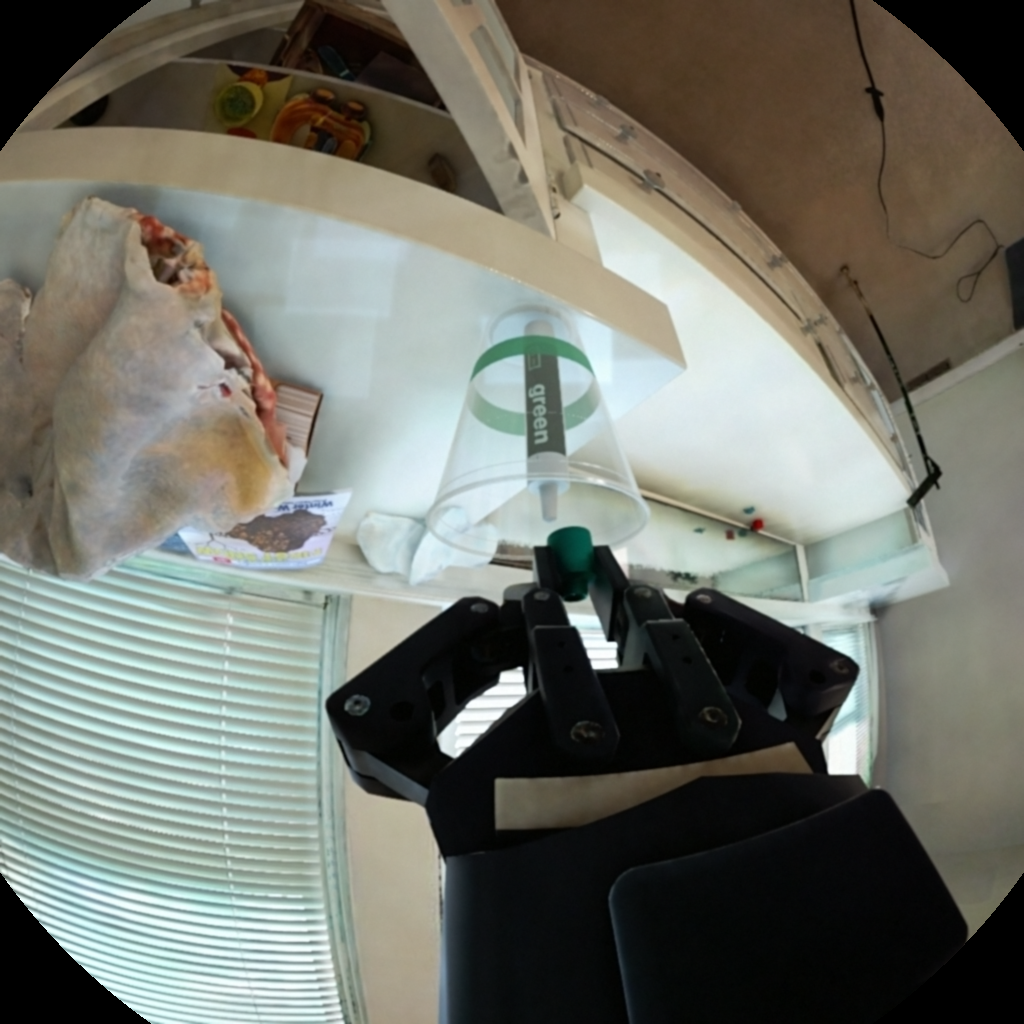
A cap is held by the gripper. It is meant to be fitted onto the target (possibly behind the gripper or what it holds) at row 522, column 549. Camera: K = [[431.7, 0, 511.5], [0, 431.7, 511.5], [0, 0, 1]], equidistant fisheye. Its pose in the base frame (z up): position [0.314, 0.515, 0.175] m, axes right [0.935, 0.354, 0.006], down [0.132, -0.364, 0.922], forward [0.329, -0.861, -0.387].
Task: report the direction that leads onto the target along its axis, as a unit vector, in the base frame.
[0.00, 0.00, -1.00]

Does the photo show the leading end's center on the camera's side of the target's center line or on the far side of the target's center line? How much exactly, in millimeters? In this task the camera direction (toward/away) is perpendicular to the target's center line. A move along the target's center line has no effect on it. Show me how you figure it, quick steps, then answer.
Leading end at (568, 535), target at (549, 522)
Gap along the axis ≈ 4.6 mm
Pushed straight on, it lands at (567, 525)
Its miss has a component of 3.9 px away from the camera
Scale that way ≈ 0.89 px/mm
Offset = 3.9 / 0.89 = 4.4 mm
Final answer: far side, 4.4 mm

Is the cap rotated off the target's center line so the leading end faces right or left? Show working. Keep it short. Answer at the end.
Leading end at (568, 535)
20 mm back along its center line: (572, 580)
If it were straight, that would be at (570, 584)
The difference has a component of 2.0 px right
At about 2.57 px/mm, that's 2.0 / 2.57 = 0.8 mm
Its back end leans asin(0.8 / 20) = 2° that way, so its leading end points left
Final answer: left

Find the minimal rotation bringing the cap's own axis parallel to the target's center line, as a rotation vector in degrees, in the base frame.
[10, 3, 0]

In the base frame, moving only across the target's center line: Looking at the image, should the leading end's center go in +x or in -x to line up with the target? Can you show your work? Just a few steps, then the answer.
Move right ≈ -7.2 mm, along [0.89, 0.46, 0.00]
Move away from the camera ≈ -4.4 mm, along [0.46, -0.89, 0.00]
x: -7.2 × 0.89 + -4.4 × 0.46 = -8.4 mm
Final answer: -x

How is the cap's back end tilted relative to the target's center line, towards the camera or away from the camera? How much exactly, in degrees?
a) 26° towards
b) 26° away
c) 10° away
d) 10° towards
d

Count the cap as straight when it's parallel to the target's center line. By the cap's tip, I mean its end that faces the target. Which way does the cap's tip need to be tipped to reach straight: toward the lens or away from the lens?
Toward the lens, by 10°.

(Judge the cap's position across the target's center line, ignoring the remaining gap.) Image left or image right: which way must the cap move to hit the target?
Image left

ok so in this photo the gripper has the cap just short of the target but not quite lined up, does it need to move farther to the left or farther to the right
farther to the left

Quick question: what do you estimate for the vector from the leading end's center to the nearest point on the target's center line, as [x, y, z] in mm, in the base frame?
[-8.5, 0.6, 0.0]
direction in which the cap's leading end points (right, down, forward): [-0.02, -0.84, 0.55]
